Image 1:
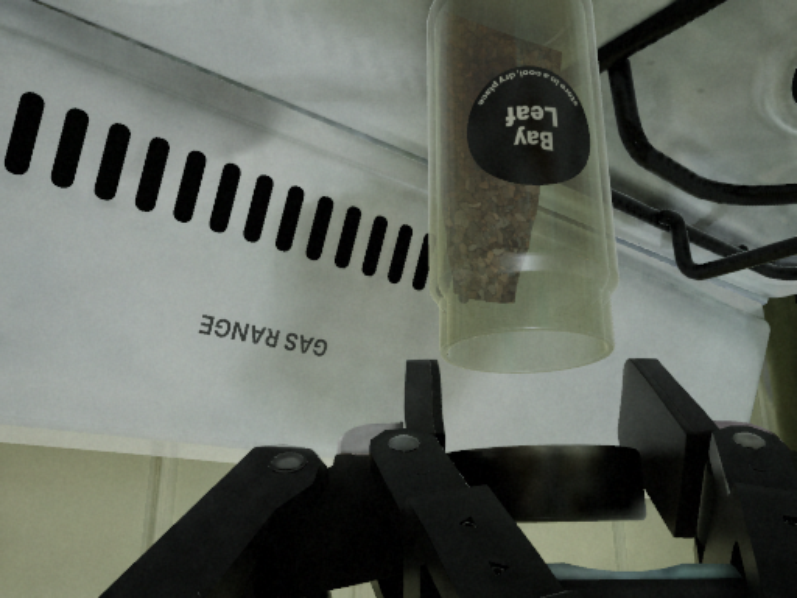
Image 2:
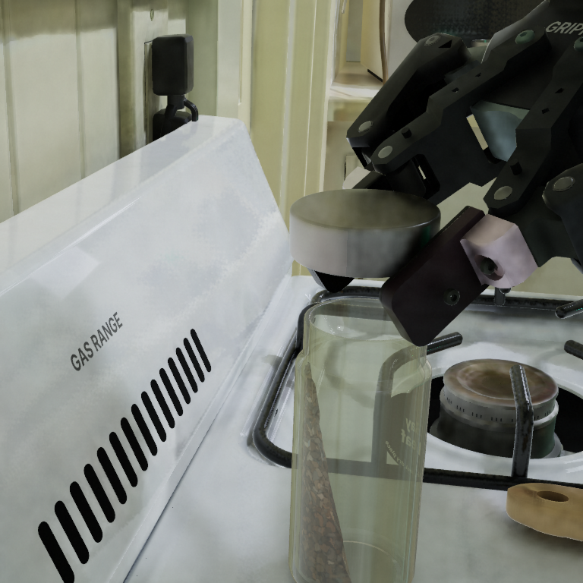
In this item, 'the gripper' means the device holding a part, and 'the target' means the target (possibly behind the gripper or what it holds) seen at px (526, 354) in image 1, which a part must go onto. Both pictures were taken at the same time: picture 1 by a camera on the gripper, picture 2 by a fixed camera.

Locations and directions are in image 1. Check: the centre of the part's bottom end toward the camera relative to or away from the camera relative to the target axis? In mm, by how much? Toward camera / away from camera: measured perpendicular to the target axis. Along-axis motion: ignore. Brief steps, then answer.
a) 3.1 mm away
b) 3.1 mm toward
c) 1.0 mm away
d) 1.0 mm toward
Image 1: leading end at [533, 454], target at [526, 354]
Image 2: leading end at [363, 253], target at [366, 318]
Let g be the gap along the axis, d the offset away from image 1's camera, and s the offset to the right in image 1
s ≈ 0.6 mm
In image 1 it looks 21.4 mm out along the axis: 0.97 g + 0.25 d = 21.4
In image 2 it looks -1.8 mm across the axis (right is positive): -0.72 d + 0.7 s = -1.8
Solving: g = 21.3 mm, d = 3.1 mm
So: a
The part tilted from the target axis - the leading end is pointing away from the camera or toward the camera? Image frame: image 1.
toward
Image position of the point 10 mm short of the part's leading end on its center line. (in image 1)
[537, 502]
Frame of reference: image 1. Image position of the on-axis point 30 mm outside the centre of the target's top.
[533, 495]
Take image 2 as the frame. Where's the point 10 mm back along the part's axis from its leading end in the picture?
[364, 220]
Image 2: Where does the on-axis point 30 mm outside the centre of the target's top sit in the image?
[371, 222]
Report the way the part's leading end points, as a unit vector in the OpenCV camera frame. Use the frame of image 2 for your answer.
[0.00, 0.93, 0.36]
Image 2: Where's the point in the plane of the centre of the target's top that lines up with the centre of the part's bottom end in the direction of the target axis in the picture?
[360, 320]
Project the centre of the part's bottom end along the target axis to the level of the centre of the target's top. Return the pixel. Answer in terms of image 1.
[528, 357]
